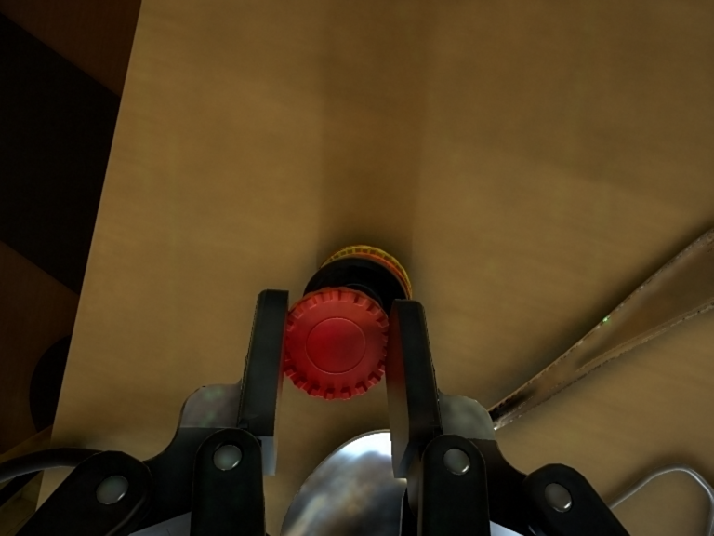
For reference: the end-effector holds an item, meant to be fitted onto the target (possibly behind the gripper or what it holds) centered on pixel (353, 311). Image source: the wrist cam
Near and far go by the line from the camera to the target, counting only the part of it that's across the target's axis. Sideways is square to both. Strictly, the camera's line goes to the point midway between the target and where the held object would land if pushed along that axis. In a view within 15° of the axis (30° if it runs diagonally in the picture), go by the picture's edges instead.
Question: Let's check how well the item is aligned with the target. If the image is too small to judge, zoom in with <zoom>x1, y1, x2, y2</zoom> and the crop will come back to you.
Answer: <zoom>210, 200, 480, 470</zoom>
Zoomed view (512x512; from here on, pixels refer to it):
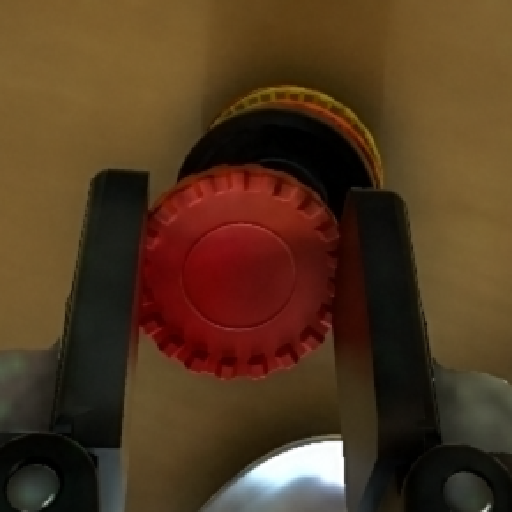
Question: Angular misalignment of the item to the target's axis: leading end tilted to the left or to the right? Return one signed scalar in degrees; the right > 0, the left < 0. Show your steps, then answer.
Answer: Leading end at (239, 266)
10 mm back along its center line: (241, 294)
If it were straight, that would be at (227, 288)
The difference has a component of 15.6 px to the right
At about 7.3 px/mm, that's 15.6 / 7.3 = 2.1 mm
Its tail end leans asin(2.1 / 10) = 12° that way, so its leading end points to the left
Answer: -12
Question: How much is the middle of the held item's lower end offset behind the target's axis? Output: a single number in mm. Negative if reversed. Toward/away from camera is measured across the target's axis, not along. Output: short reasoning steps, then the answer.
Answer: Leading end at (239, 266), target at (272, 211)
Gap along the axis ≈ 6.6 mm
Pushed straight on, it lands at (245, 253)
Its miss has a component of 49.1 px away from the viewer
Scale that way ≈ 6.23 px/mm
Offset = 49.1 / 6.23 = 7.9 mm
Answer: 7.9
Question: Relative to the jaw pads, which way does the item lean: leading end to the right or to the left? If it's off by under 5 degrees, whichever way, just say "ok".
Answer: ok
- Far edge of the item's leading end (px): (192, 355)
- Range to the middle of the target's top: 14.0 cm
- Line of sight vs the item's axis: 22 degrees
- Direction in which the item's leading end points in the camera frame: [-0.08, -0.24, 0.97]
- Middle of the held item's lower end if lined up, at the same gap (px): (266, 222)
